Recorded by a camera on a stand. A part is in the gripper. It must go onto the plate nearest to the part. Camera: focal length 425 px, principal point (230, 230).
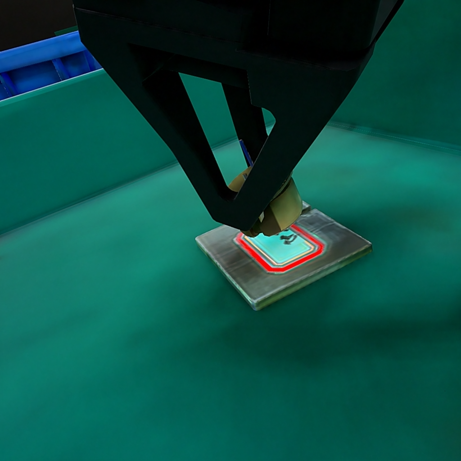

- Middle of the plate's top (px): (276, 238)
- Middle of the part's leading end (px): (272, 219)
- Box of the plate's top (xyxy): [193, 192, 378, 305]
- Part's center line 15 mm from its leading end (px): (257, 188)
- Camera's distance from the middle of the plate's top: 17.1 cm
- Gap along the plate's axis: 8.1 mm
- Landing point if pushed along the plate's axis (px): (276, 237)
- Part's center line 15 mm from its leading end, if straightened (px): (264, 185)
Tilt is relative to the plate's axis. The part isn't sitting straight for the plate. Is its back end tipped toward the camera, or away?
Toward
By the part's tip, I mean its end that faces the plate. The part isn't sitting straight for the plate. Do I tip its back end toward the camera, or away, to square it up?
Away
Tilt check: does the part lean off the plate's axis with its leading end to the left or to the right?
Right
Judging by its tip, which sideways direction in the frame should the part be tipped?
Left
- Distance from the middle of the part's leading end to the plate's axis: 1.0 mm
